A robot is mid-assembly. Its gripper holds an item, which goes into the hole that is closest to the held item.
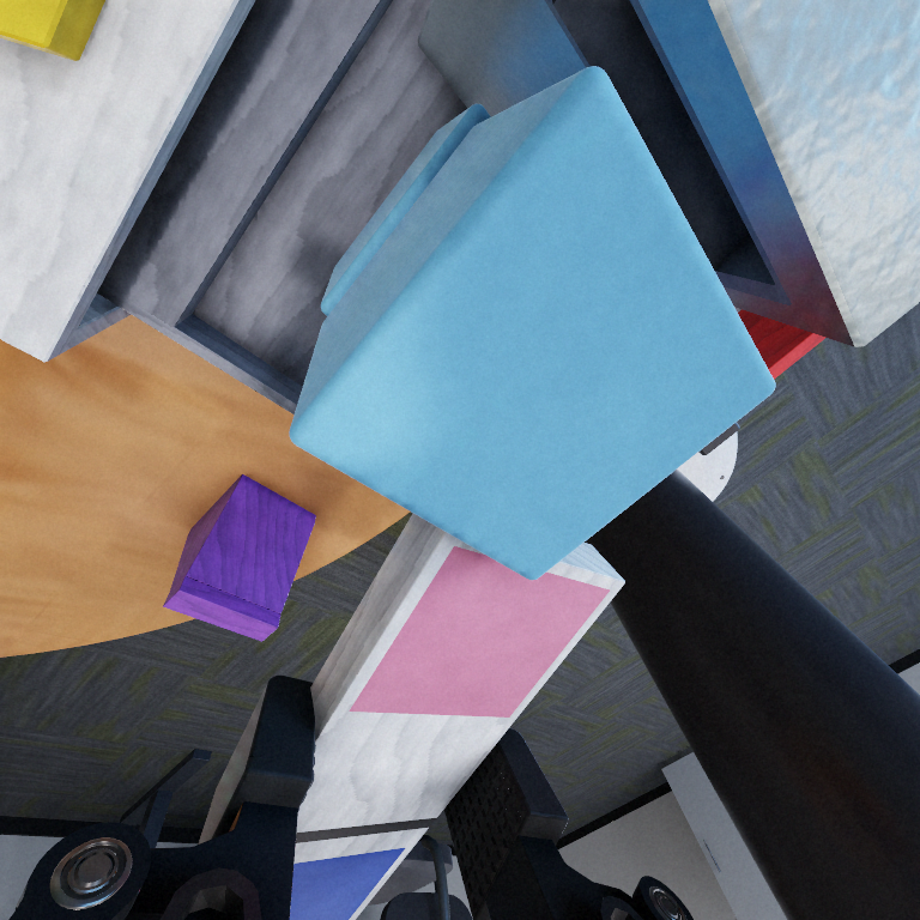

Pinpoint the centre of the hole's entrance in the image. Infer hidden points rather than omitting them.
(674, 157)

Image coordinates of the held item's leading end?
(534, 537)

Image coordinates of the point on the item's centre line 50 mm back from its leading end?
(373, 768)

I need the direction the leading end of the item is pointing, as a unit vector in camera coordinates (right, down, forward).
[0.50, -0.83, -0.26]

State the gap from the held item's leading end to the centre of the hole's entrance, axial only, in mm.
39 mm

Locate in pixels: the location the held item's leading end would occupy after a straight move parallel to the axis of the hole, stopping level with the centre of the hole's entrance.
(794, 311)

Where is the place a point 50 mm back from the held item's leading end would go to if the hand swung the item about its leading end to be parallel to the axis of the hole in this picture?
(328, 716)

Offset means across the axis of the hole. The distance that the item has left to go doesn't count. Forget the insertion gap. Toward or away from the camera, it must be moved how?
Toward the camera

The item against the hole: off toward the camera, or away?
away

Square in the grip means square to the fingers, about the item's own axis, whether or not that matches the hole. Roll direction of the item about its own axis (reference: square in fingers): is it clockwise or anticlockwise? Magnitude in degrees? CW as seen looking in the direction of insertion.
Clockwise, 10 deg

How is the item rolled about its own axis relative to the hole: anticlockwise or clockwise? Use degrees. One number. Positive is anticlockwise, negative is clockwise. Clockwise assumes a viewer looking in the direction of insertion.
-3
